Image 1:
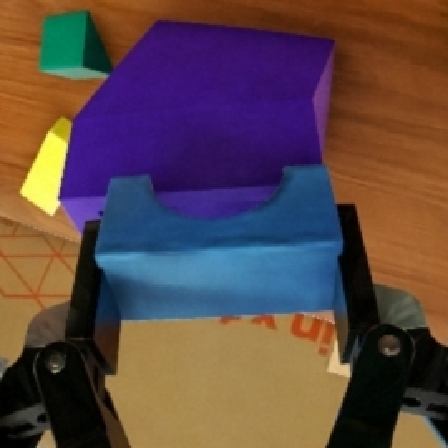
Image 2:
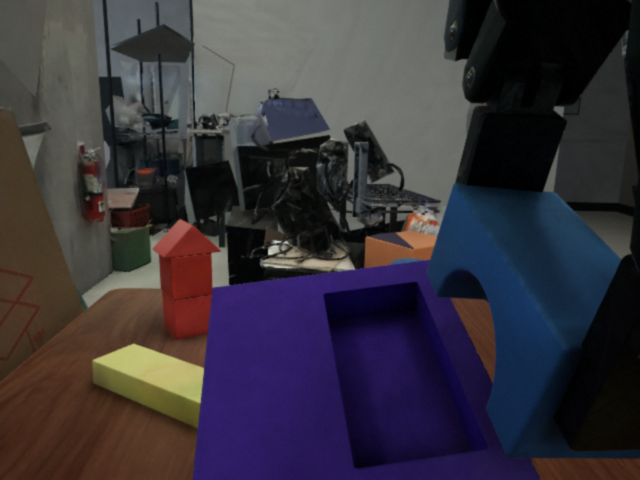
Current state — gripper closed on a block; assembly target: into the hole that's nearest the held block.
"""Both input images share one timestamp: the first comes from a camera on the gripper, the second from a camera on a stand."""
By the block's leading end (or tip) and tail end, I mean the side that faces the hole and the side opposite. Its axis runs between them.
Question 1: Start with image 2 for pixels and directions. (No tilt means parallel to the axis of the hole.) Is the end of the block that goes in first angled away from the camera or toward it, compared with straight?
toward

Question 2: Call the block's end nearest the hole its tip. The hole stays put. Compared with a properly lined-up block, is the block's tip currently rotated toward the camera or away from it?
The tip is rotated 4° toward the camera.

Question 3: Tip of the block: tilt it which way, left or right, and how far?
12° to the right

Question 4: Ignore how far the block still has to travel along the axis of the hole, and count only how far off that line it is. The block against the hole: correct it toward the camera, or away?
away

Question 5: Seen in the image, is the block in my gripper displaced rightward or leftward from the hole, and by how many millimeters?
Rightward, 30 mm

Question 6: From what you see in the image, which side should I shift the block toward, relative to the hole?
The left
